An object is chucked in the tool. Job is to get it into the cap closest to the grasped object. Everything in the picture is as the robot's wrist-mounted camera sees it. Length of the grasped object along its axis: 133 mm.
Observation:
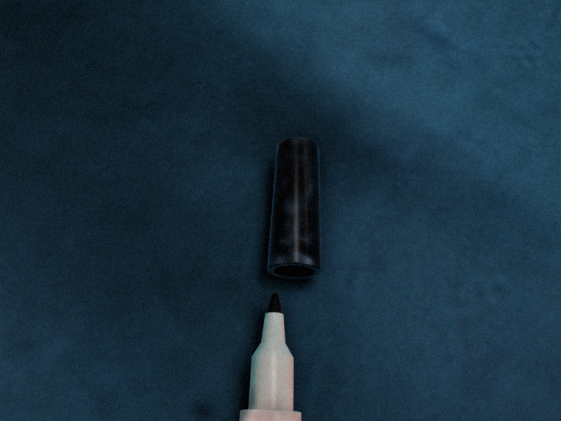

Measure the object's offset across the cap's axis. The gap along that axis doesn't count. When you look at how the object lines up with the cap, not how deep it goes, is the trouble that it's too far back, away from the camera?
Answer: No
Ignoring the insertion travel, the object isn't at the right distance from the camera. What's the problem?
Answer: It's too close to the camera.
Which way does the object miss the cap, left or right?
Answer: left
